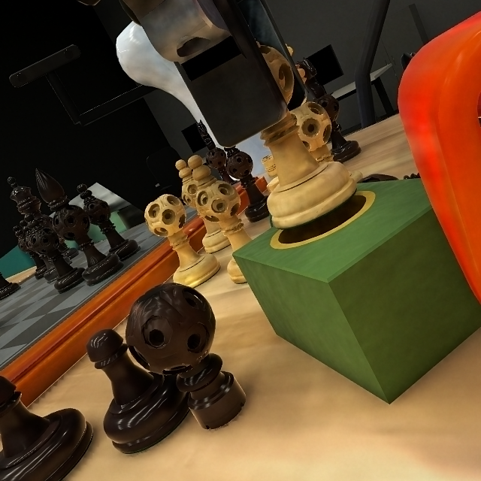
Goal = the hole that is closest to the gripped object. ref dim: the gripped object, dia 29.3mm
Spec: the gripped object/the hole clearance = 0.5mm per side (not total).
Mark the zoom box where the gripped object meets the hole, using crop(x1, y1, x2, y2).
crop(200, 90, 410, 300)
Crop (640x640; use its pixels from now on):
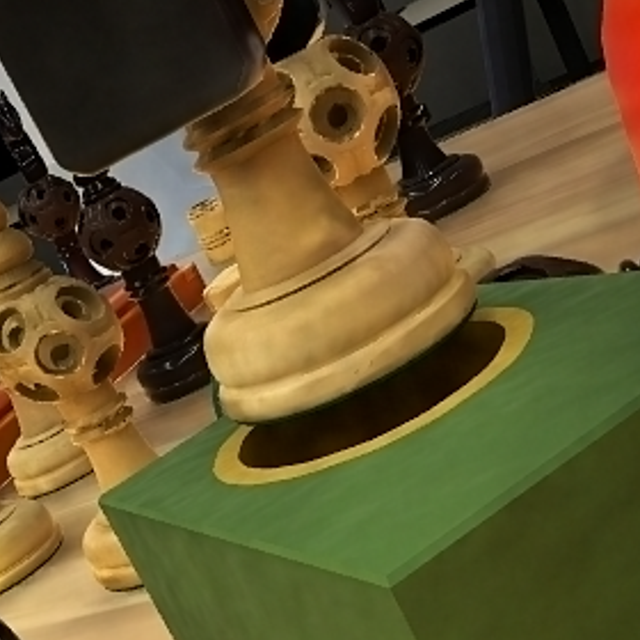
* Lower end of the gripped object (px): (352, 358)
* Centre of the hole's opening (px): (368, 392)
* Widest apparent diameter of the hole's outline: 295 px
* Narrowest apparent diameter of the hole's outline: 81 px
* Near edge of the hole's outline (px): (387, 432)
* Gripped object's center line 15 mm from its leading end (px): (290, 233)
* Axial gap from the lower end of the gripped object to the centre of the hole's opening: 3.0 mm
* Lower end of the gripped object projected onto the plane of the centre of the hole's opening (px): (364, 383)
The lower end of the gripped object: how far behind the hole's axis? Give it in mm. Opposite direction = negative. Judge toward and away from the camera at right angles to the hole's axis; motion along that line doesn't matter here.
3.8
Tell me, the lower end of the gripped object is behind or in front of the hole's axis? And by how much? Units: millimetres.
3.8 mm behind
